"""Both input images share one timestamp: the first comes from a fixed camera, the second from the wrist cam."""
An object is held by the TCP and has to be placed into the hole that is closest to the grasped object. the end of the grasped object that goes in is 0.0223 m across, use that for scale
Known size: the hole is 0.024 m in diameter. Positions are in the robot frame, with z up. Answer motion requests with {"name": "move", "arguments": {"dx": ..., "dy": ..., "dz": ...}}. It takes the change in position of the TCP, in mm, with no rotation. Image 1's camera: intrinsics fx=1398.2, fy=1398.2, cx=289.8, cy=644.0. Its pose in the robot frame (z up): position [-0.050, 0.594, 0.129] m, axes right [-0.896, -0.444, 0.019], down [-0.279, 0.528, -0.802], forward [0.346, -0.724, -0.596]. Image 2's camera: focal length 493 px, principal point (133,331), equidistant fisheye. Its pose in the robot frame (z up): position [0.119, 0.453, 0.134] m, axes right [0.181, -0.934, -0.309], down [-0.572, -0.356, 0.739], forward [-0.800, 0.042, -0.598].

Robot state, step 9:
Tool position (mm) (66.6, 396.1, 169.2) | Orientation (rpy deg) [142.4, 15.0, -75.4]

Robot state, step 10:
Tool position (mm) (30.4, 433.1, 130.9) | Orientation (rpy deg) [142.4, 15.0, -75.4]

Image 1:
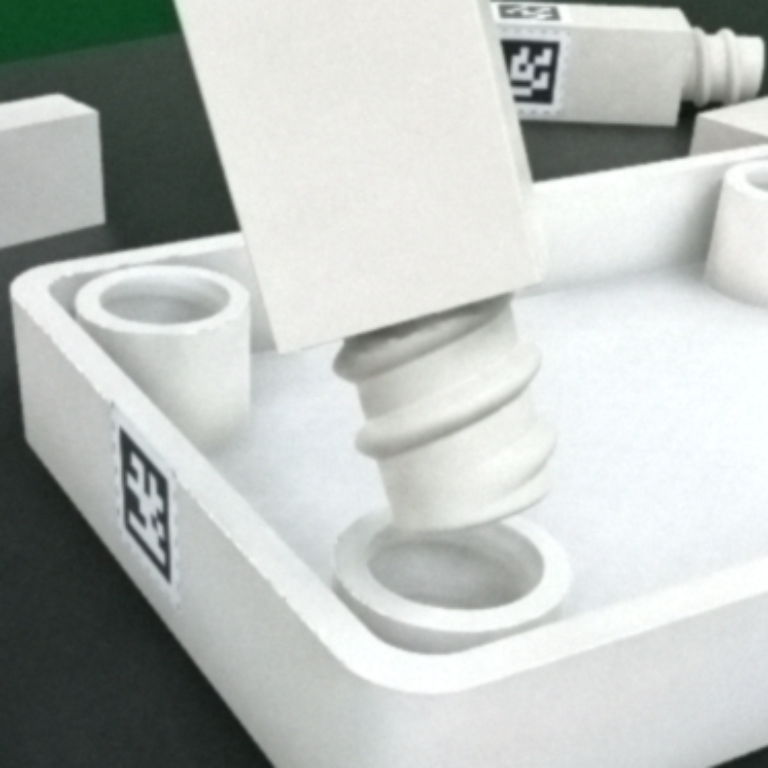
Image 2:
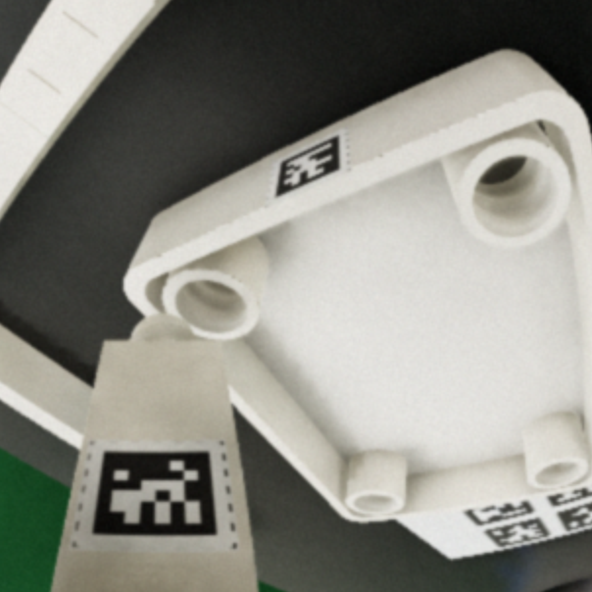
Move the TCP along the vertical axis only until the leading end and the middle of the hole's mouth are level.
{"name": "move", "arguments": {"dx": 0.0, "dy": 0.0, "dz": -15.2}}
